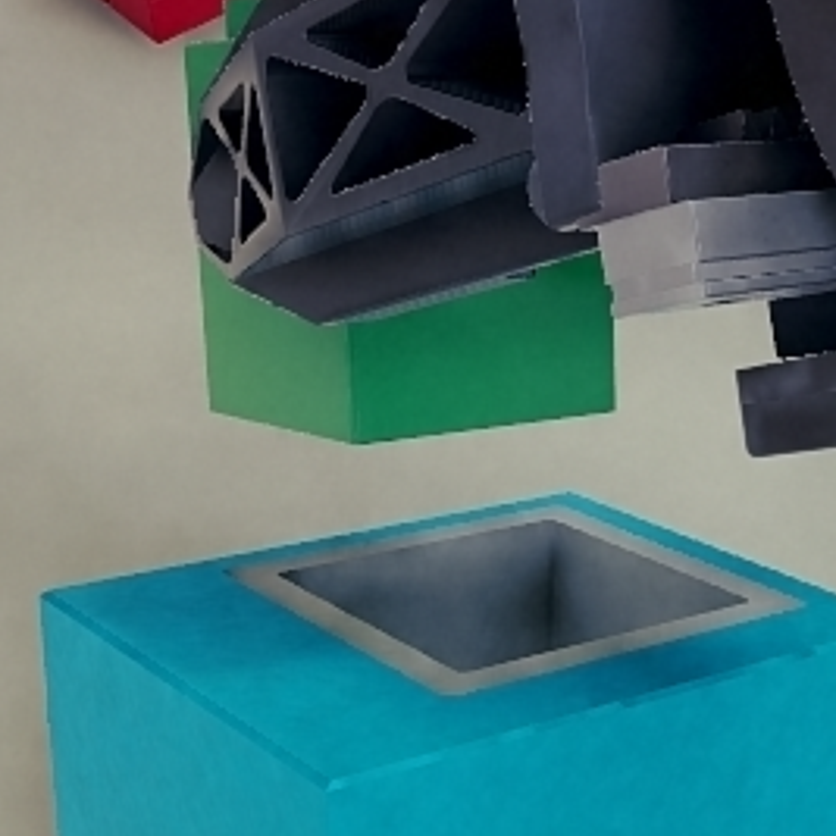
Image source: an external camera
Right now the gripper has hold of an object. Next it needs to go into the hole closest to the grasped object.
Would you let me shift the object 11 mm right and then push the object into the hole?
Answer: No. Swing the object's rear end 5.3° towards the camera, pivoting on its leading end. Then make that move, and slide it straight in.
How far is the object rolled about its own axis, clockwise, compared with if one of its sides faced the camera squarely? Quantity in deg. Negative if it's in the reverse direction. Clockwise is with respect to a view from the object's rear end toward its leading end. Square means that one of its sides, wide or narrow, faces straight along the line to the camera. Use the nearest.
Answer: -31.0
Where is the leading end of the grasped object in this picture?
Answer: [410, 412]
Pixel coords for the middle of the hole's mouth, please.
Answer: [511, 587]
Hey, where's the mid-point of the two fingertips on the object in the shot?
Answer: [381, 192]
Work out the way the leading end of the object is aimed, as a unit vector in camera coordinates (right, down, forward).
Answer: [0.01, 0.98, 0.22]
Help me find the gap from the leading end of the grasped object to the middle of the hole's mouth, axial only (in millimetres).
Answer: 19 mm
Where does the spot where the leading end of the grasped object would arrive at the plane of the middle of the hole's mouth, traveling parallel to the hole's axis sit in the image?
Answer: [413, 582]
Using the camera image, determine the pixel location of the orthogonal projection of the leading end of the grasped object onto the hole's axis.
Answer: [511, 416]
